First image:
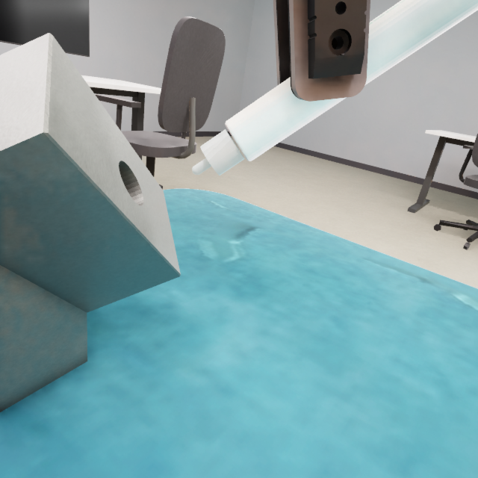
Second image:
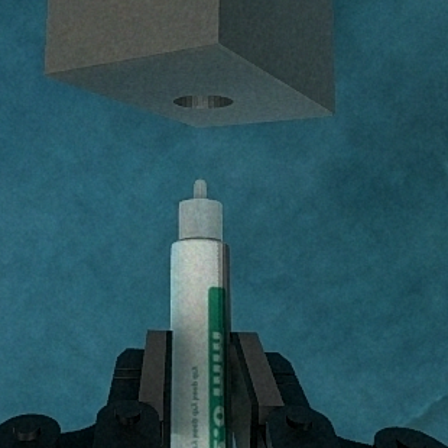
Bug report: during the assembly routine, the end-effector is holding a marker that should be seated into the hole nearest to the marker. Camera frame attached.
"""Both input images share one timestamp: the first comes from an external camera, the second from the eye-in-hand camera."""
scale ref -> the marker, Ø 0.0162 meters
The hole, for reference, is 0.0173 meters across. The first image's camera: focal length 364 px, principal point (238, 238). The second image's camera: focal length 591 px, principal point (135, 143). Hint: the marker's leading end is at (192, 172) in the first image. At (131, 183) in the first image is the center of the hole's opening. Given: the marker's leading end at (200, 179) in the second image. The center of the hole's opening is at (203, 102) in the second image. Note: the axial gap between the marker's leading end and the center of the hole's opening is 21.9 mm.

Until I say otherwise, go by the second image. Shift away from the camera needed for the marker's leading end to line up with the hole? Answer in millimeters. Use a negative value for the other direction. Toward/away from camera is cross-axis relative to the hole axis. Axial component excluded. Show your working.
The second image: leading end at (200, 179), hole at (203, 102)
The first image: leading end at (192, 172), hole at (131, 183)
Let g be the gap along the axis, d the offset away from the second image's camera, and s the offset to the right in the second image
s ≈ -0.6 mm
In the second image it looks 22.4 mm out along the axis: 0.97 g + 0.22 d = 22.4
In the first image it looks 4.7 mm across the axis (down is positive): 0.98 d - 0.22 s = 4.7
Solving: g = 22.0 mm, d = 4.7 mm
Final answer: -4.7
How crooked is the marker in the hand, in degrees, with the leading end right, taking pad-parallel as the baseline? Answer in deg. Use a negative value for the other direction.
0
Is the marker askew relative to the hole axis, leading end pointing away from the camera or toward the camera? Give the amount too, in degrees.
away, 12 degrees
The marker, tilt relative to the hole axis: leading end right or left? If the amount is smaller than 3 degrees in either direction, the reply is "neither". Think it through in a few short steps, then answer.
Leading end at (200, 179)
50 mm back along its center line: (200, 362)
If it were straight, that would be at (197, 358)
The difference has a component of 3.0 px right
At about 3.72 px/mm, that's 3.0 / 3.72 = 0.8 mm
Its back end leans asin(0.8 / 50) = 1° that way, so its leading end points left
Final answer: neither
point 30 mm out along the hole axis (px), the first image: (208, 151)
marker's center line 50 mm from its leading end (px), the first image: (313, 91)
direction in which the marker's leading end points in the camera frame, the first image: [-0.84, 0.53, 0.15]
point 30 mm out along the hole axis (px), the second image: (201, 206)
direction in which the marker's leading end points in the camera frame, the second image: [0.03, -0.94, 0.35]
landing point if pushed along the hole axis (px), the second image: (201, 105)
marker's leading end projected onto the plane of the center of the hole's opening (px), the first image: (137, 195)
